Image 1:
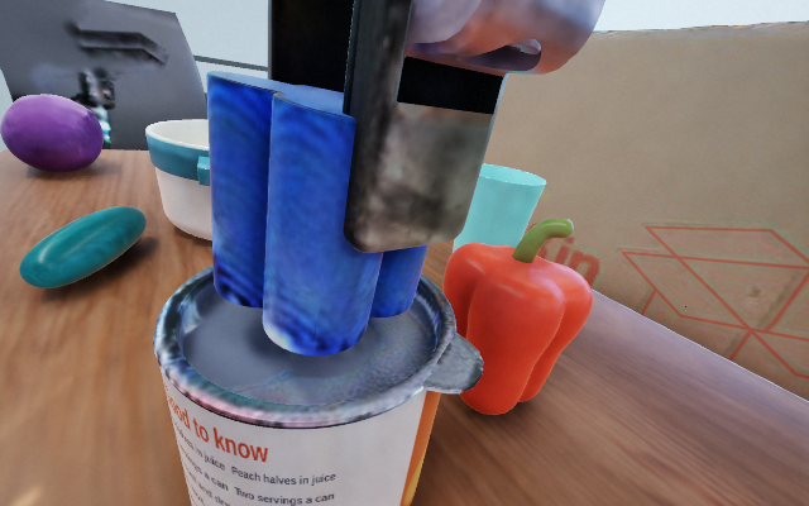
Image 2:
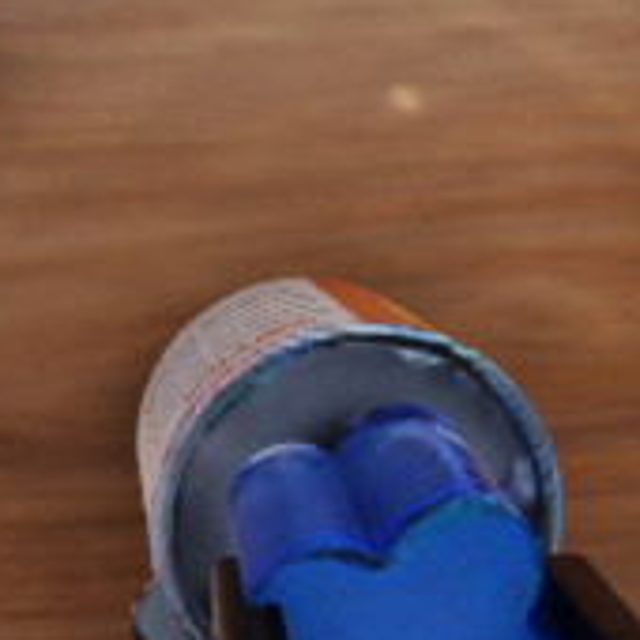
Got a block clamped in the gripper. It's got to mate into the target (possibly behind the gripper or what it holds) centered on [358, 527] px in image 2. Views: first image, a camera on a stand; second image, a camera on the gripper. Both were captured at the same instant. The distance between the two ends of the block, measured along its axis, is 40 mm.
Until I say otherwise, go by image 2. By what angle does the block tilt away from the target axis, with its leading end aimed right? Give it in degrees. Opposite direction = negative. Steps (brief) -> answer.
Leading end at (363, 533)
30 mm back along its center line: (400, 624)
If it were straight, that would be at (415, 611)
The difference has a component of 14.4 px left
At about 7.71 px/mm, that's 14.4 / 7.71 = 1.9 mm
Its rear end leans asin(1.9 / 30) = 4° that way, so its leading end points right
Answer: 4
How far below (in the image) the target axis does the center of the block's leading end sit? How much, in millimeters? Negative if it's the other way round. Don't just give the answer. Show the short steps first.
Leading end at (363, 533), target at (358, 527)
Gap along the axis ≈ 4.1 mm
Pushed straight in, it lands at (357, 525)
Its miss has a component of 2.2 px up in the image
Scale that way ≈ 6.14 px/mm
Offset = 2.2 / 6.14 = 0.4 mm
Answer: -0.4
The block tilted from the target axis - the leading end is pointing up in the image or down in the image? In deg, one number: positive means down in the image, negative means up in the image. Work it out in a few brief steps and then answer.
Leading end at (363, 533)
30 mm back along its center line: (400, 624)
If it were straight, that would be at (415, 611)
The difference has a component of 12.6 px down in the image
At about 7.3 px/mm, that's 12.6 / 7.3 = 1.7 mm
Its rear end leans asin(1.7 / 30) = 3° that way, so its leading end points up in the image
Answer: -3
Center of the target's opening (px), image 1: (321, 301)
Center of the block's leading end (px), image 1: (320, 286)
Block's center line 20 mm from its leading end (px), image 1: (331, 205)
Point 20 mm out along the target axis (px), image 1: (324, 222)
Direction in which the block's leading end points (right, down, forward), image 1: [-0.22, 0.87, 0.44]
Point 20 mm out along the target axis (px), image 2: (389, 574)
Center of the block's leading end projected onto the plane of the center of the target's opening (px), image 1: (320, 301)
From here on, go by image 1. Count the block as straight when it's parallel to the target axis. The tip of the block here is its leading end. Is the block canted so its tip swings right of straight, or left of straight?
Left
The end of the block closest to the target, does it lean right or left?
It leans left.
